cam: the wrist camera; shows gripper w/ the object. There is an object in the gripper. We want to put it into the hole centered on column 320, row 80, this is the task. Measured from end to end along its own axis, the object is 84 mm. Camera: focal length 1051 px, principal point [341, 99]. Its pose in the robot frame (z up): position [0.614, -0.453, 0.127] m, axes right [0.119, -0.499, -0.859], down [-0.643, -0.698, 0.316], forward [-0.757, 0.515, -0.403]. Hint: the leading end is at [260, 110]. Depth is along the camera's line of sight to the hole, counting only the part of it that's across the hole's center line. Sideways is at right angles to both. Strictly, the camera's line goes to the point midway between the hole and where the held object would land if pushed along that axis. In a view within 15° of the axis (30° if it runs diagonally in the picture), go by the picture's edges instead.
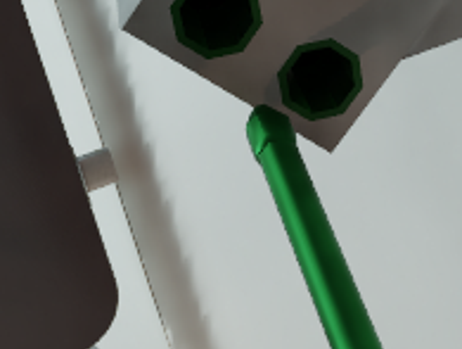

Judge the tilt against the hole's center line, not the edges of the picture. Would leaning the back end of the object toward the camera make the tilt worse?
No
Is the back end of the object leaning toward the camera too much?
No
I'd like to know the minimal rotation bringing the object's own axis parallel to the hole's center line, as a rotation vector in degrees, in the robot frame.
[-7, 3, 20]
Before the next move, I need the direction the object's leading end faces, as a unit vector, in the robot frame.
[-0.12, 0.97, -0.21]
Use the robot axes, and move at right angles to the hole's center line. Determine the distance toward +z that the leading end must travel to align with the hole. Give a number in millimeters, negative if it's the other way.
-8.8
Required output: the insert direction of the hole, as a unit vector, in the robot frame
[-0.46, 0.84, -0.30]
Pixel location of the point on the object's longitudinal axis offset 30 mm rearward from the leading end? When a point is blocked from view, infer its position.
[328, 279]
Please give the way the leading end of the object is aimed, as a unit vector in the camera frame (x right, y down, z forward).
[-0.32, -0.66, 0.68]
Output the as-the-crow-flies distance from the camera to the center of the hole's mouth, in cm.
14.8 cm
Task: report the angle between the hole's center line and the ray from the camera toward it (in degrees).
24 degrees
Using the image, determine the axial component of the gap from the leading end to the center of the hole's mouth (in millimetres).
1.9 mm
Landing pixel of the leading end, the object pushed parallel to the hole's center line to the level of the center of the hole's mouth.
[258, 105]
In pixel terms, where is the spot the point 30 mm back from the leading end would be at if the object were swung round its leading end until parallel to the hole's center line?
[300, 214]
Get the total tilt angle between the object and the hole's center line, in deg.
22 degrees
